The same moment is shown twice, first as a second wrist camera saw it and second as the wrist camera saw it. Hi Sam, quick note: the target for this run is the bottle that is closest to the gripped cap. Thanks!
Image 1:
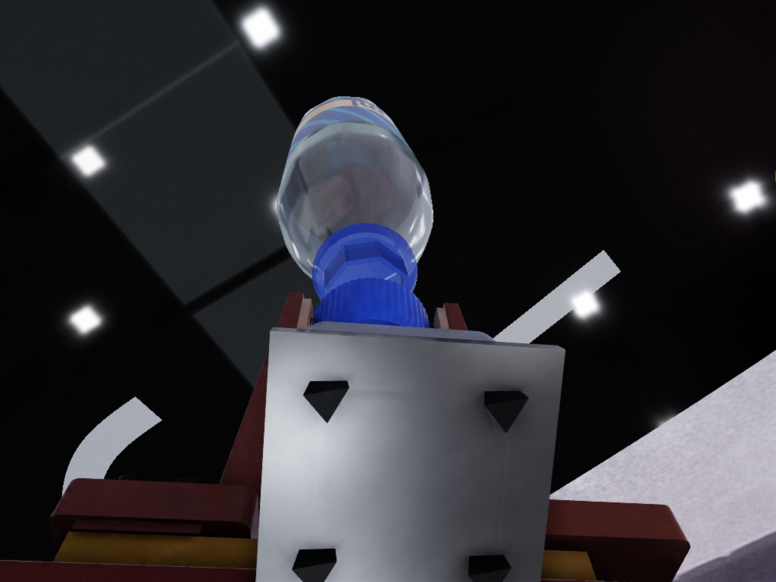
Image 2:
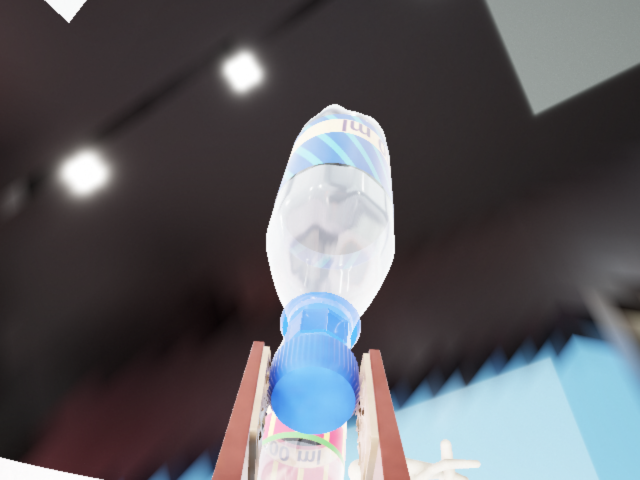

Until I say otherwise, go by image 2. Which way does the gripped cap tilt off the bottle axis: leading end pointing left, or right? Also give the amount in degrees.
left, 3 degrees

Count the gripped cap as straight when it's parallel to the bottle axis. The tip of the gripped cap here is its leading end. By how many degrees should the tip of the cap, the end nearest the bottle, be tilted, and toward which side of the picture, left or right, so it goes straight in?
3° to the right

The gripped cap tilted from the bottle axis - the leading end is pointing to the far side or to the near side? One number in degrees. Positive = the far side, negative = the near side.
7

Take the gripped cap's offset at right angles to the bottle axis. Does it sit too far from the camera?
No.

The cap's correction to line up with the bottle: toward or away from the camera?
Away
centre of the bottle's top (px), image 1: [368, 297]
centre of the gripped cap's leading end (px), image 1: [370, 327]
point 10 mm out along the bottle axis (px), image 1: [371, 313]
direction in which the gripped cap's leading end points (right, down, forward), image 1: [-0.03, -0.52, 0.85]
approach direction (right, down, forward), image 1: [-0.09, -0.42, 0.90]
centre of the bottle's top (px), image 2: [316, 354]
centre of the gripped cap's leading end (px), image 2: [314, 371]
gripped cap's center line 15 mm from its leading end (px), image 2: [313, 399]
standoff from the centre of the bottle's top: 12.0 mm
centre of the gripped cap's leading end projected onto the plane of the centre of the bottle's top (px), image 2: [317, 348]
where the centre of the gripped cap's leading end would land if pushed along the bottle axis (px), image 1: [367, 307]
